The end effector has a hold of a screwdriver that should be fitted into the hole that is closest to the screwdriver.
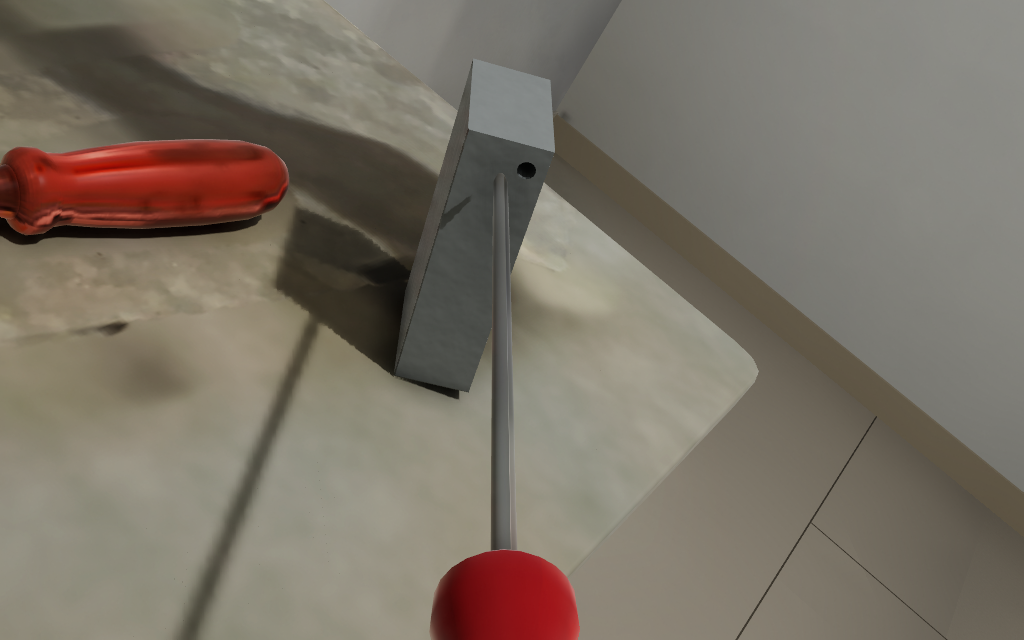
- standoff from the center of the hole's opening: 3.1 mm
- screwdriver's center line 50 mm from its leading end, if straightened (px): (498, 275)
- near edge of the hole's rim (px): (526, 162)
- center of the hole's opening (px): (526, 170)
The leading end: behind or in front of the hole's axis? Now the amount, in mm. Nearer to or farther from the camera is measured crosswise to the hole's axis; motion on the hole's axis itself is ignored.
in front, 0.5 mm
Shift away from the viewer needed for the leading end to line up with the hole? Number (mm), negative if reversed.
+0.5
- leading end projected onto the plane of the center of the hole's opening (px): (500, 169)
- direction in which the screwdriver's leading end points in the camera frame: [-0.01, -0.49, 0.87]
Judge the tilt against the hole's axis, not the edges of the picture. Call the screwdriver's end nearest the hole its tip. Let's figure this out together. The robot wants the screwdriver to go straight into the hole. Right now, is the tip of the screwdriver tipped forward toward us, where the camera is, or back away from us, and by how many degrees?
Back away from us, 7 degrees.
